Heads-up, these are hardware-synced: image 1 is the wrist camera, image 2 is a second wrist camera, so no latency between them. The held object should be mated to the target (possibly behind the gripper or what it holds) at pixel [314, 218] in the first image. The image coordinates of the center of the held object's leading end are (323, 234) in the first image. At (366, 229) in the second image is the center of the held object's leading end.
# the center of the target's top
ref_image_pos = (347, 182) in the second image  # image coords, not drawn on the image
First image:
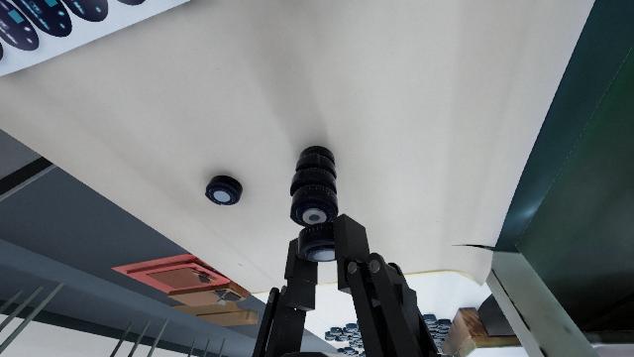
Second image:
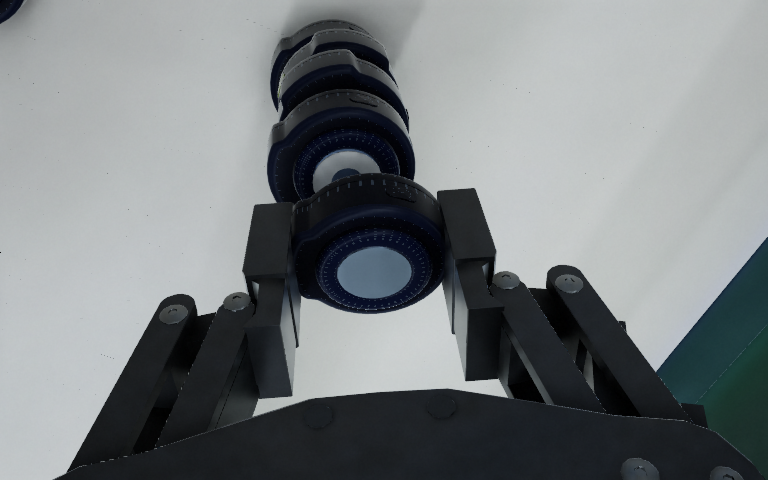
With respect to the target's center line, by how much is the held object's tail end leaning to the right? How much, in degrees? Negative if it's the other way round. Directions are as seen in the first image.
+4
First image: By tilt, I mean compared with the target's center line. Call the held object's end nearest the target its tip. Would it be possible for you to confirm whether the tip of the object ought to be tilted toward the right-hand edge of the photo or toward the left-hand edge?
It ought to be tilted toward the right-hand edge.
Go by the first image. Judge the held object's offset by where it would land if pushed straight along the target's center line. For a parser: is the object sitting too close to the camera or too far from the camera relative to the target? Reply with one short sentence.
It is too far from the camera.
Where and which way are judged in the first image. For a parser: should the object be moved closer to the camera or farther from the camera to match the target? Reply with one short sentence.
It should be moved closer to the camera.
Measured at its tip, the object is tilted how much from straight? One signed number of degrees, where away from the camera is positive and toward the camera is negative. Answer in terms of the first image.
-8°
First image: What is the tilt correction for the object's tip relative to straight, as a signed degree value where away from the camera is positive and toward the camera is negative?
+8°
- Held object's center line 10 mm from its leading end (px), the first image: (324, 252)
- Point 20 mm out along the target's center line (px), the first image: (313, 249)
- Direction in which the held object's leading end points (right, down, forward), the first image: [-0.05, -0.76, 0.64]
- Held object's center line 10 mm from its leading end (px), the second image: (369, 265)
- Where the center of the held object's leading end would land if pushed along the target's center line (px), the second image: (361, 202)
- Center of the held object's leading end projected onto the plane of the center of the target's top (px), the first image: (323, 220)
